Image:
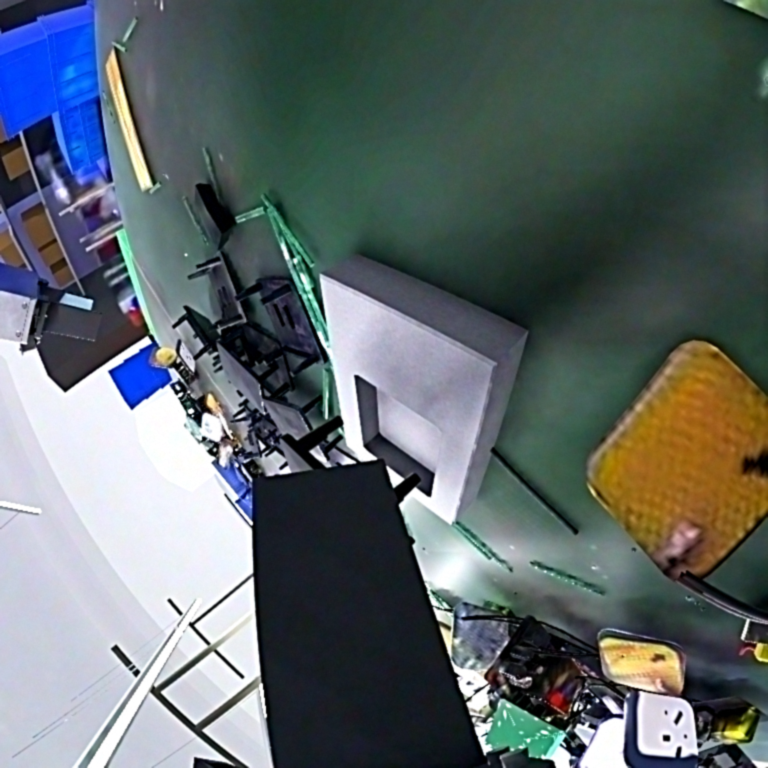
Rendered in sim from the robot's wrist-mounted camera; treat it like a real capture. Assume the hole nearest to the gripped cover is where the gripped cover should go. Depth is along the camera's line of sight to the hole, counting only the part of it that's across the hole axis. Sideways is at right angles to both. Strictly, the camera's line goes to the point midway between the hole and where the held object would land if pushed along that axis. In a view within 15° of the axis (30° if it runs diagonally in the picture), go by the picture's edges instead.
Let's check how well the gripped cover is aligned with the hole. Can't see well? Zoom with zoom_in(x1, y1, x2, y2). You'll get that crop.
zoom_in(250, 260, 610, 620)
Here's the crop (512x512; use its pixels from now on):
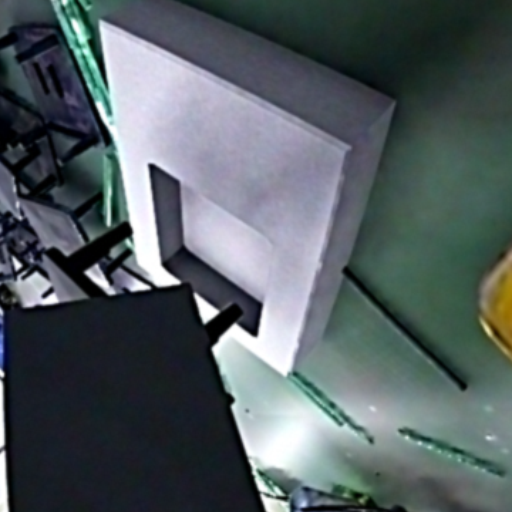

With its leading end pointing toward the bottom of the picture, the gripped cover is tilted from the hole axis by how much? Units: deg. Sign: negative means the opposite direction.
3

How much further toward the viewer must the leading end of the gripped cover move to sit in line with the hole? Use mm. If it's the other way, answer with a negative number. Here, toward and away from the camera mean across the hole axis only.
-19.0

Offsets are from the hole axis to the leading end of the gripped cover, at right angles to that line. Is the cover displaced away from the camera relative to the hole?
No

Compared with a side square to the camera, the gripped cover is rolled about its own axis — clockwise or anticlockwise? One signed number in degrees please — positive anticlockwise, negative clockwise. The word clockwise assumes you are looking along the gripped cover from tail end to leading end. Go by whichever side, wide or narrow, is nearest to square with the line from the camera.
26

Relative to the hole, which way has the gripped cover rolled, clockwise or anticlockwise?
Anticlockwise

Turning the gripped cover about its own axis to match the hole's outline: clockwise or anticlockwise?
Clockwise

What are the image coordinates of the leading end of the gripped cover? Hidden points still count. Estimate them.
(183, 318)

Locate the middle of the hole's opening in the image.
(206, 257)

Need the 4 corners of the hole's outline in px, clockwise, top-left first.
(147, 159), (273, 242), (258, 341), (160, 267)

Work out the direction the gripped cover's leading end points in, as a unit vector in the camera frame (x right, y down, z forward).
[0.70, -0.49, 0.51]

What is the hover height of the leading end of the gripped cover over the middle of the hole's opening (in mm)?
22.9

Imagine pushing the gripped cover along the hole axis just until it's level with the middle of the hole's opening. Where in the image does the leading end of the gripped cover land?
(251, 253)
